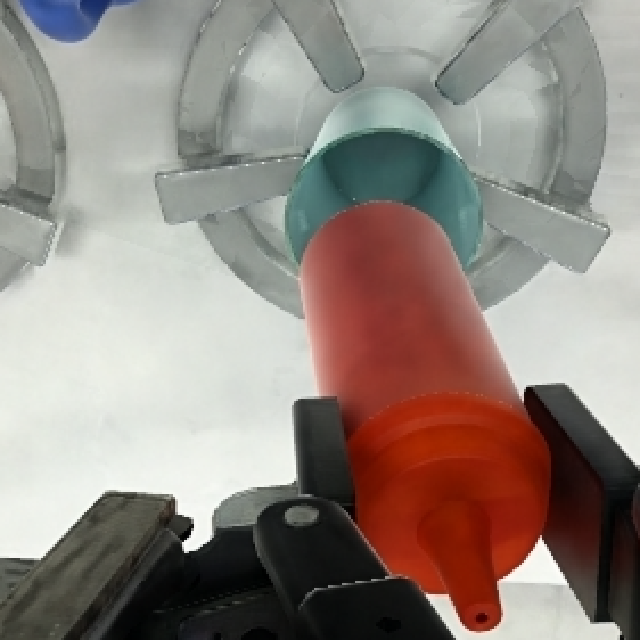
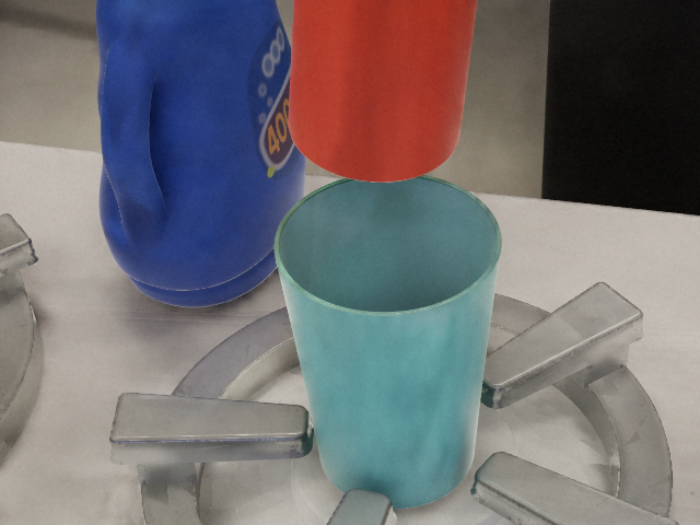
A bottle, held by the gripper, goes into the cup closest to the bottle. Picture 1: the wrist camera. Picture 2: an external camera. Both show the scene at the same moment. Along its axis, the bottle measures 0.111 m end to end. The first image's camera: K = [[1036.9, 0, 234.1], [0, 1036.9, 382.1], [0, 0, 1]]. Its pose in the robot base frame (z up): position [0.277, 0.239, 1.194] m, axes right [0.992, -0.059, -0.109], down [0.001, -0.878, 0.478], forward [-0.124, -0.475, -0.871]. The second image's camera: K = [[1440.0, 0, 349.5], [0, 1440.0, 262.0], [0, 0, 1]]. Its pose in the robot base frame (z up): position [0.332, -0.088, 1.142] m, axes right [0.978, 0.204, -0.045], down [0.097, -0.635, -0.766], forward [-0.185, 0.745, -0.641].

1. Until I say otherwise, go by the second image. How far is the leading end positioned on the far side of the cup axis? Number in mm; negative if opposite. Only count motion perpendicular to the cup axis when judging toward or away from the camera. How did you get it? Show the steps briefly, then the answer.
The second image: leading end at (373, 130), cup at (387, 239)
The first image: leading end at (376, 272), cup at (382, 224)
Let g be the gap along the axis, d the offset away from the second image's camera, and s the offset to the right in the second image
s ≈ -1.9 mm
In the second image it looks 22.2 mm out along the axis: 0.78 g + 0.63 d = 22.2
In the first image it looks 10.6 mm out along the axis: 0.34 g - 0.93 d - 0.15 s = 10.6
Solving: g = 28.9 mm, d = -0.5 mm
Answer: -0.5
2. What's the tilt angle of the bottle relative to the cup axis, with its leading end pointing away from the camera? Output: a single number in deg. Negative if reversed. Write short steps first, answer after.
If it were straight, the bottle would be seen about 55° from end-on
It's seen about 52° from end-on
Its rear end leans 55 - 52 = 3° closer to the camera, so its leading end points farther from the camera
Answer: +3
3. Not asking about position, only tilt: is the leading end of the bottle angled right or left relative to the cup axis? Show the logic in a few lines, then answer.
Leading end at (373, 130)
20 mm back along its center line: (381, 48)
If it were straight, that would be at (370, 45)
The difference has a component of 10.6 px right
At about 5.15 px/mm, that's 10.6 / 5.15 = 2.1 mm
Its rear end leans asin(2.1 / 20) = 6° that way, so its leading end points left
Answer: Left
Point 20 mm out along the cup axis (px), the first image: (383, 254)
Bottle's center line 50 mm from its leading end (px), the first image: (410, 384)
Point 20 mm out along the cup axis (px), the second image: (384, 164)
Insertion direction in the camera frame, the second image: [0.05, 0.77, 0.64]
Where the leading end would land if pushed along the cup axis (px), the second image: (378, 240)
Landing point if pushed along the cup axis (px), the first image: (375, 228)
